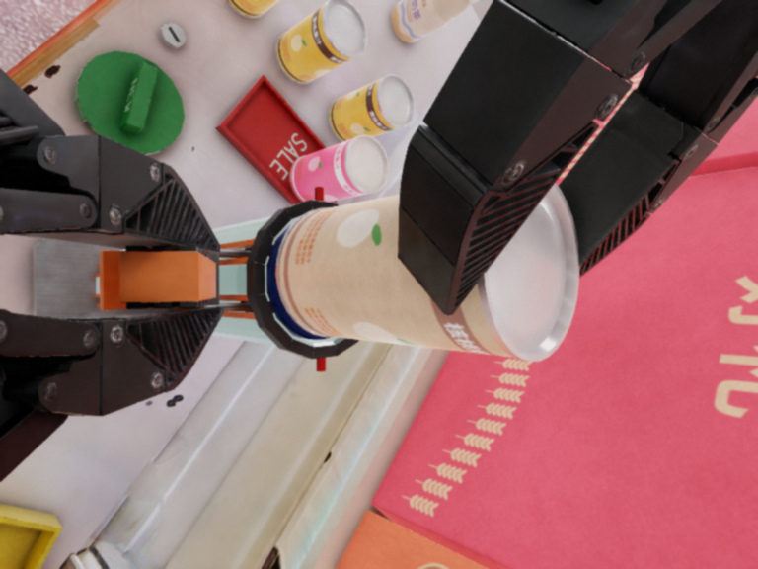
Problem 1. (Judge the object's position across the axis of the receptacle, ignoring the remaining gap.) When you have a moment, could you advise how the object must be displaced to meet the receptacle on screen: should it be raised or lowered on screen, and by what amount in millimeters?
Lowered, 3.0 mm

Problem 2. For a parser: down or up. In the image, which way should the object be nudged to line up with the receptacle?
down

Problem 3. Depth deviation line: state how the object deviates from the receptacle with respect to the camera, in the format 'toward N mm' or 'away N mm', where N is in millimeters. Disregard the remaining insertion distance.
toward 3.2 mm

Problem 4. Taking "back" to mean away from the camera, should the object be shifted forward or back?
back

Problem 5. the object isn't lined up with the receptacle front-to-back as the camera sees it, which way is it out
forward, toward the camera
